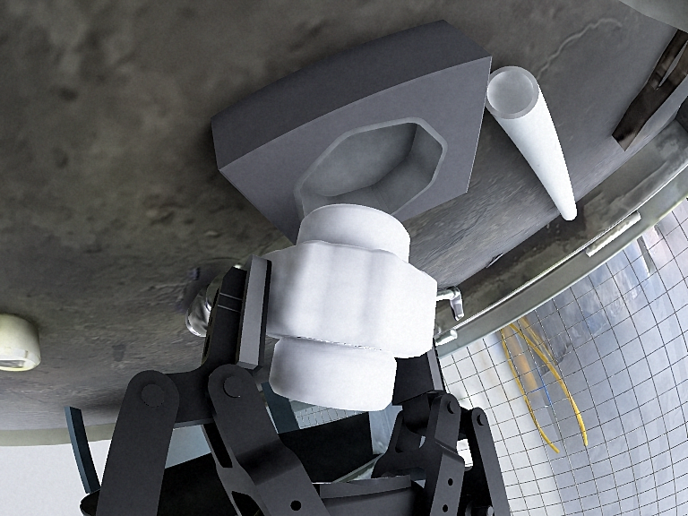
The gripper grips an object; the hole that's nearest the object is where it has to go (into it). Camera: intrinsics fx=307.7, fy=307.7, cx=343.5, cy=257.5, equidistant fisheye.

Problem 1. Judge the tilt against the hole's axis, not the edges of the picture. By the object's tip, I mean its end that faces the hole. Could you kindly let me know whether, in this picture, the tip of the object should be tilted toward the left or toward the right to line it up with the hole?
The tip should be tilted toward the left.
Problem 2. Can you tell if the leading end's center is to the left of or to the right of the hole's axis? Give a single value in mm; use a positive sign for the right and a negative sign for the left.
-15.5
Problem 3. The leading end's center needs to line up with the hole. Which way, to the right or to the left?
right
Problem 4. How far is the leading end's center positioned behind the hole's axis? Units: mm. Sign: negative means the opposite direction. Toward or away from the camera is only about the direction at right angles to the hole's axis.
-6.1
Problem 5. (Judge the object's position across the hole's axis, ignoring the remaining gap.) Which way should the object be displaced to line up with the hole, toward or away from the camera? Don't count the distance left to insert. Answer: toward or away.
away
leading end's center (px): (355, 229)
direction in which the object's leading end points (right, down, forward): [0.15, -0.93, 0.34]
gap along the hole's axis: 19.3 mm
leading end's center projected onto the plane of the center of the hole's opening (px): (338, 192)
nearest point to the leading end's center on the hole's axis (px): (393, 218)
